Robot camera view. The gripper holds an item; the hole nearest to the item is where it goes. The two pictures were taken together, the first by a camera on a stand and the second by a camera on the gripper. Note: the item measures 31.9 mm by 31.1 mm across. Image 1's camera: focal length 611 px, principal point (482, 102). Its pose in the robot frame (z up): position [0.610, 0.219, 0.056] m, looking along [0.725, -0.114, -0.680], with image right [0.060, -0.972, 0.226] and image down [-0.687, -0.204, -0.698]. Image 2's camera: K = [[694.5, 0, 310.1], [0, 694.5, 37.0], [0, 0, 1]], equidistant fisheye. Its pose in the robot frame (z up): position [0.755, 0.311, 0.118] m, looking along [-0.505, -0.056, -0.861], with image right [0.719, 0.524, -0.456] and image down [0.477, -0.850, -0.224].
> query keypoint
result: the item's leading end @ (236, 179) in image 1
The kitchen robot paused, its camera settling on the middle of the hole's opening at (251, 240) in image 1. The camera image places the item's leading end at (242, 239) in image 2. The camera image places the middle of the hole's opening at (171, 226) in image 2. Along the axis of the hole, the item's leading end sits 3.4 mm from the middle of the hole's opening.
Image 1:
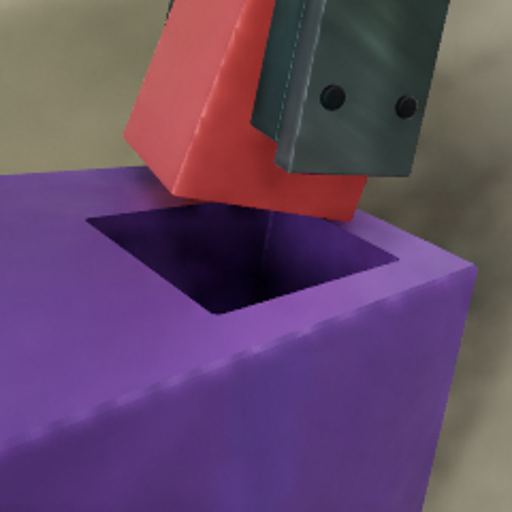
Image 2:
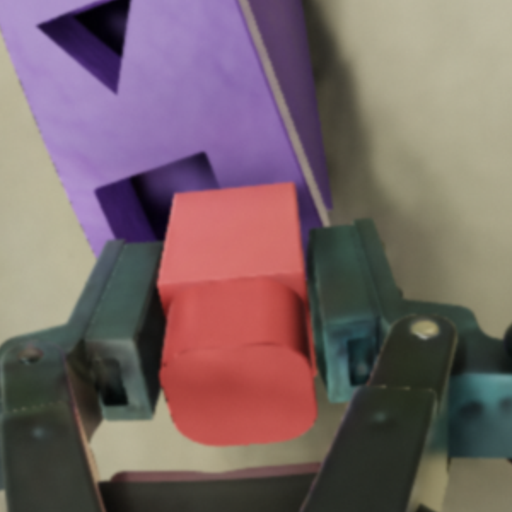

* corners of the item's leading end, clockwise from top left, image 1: (120, 135), (280, 168), (353, 222), (172, 195)
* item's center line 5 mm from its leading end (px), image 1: (246, 153)
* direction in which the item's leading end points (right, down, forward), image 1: [-0.35, 0.94, -0.01]
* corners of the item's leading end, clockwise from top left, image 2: (173, 192), (294, 181), (306, 280), (194, 291)
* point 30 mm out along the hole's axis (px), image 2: (155, 273)
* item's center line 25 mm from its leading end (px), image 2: (241, 297)
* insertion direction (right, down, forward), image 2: [-0.06, -0.10, 0.99]
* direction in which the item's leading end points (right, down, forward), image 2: [-0.08, -0.29, 0.95]
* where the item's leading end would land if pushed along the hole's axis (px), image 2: (242, 234)
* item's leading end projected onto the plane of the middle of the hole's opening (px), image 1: (233, 197)
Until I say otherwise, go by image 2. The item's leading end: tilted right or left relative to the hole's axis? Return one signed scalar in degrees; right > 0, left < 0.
-4
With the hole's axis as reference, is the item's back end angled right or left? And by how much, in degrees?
4 degrees right
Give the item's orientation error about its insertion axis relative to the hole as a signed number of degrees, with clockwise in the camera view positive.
14°
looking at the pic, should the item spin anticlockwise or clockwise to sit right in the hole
anticlockwise
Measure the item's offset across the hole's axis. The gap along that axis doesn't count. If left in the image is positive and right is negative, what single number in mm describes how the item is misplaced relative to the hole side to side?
-19.0 mm
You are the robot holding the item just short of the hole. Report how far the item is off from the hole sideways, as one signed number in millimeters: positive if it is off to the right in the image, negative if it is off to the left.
+19.0 mm
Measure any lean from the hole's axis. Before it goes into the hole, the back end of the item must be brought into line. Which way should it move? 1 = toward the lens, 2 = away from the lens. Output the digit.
1
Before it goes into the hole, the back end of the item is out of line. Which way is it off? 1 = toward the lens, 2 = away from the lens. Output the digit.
2
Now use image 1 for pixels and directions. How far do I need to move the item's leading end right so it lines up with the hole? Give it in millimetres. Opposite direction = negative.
4.0
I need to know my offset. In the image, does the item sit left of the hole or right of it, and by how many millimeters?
Left of it, 4.0 mm
